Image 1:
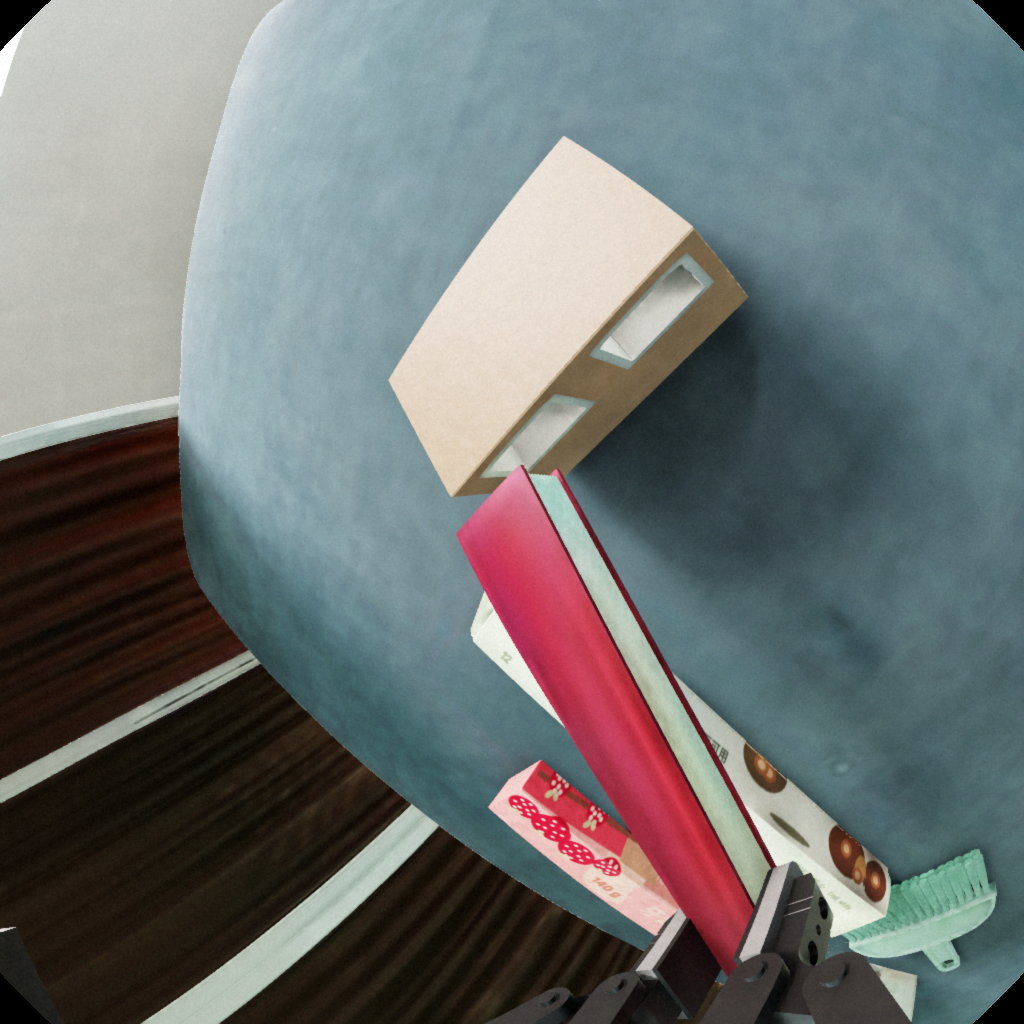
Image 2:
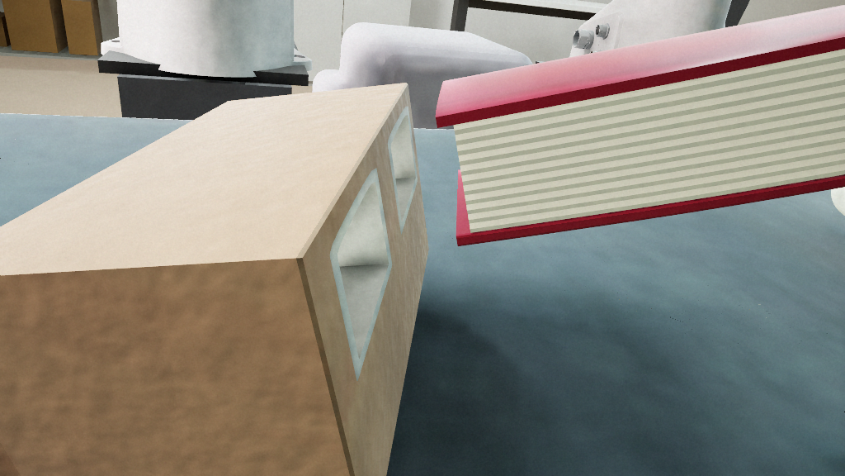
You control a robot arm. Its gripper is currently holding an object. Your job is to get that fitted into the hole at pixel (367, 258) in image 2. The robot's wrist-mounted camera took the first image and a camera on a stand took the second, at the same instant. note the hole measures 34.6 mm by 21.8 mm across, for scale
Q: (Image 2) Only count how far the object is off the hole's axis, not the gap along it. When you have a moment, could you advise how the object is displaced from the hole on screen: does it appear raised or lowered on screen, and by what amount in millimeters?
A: Raised, 17.7 mm
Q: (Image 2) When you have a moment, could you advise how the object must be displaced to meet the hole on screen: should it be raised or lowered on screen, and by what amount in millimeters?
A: Lowered, 17.7 mm
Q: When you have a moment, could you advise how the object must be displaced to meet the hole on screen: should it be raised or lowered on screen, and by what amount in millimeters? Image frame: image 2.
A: Lowered, 17.7 mm
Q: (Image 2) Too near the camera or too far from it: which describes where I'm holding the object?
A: Too near the camera.
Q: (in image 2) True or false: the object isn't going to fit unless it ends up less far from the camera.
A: False
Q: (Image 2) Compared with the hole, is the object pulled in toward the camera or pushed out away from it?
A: Pulled in
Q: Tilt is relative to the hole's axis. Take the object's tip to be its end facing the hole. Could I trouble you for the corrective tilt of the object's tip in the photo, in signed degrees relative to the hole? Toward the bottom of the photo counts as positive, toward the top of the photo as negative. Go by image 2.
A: -5°
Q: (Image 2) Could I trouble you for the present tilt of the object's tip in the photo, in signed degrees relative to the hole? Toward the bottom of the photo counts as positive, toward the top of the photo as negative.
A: +5°
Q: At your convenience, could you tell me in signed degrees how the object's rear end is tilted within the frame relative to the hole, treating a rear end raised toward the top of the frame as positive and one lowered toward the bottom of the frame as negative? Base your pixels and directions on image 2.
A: +5°
